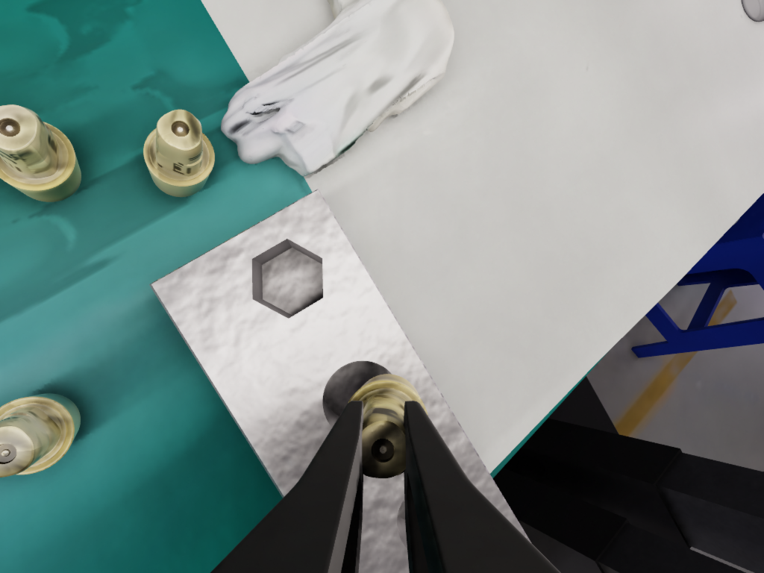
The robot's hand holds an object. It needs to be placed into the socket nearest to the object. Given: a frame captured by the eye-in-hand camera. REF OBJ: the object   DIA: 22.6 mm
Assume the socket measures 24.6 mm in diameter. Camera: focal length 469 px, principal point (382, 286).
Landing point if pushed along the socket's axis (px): (386, 404)
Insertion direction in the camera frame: [-0.13, 0.03, 0.99]
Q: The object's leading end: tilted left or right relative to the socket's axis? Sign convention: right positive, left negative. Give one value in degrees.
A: 10
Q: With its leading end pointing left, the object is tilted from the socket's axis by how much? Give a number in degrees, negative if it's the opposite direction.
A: -10
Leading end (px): (388, 407)
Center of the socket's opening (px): (362, 400)
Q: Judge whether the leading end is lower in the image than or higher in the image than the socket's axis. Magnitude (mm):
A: Lower, 1.2 mm
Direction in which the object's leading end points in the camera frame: [0.05, 0.03, 1.00]
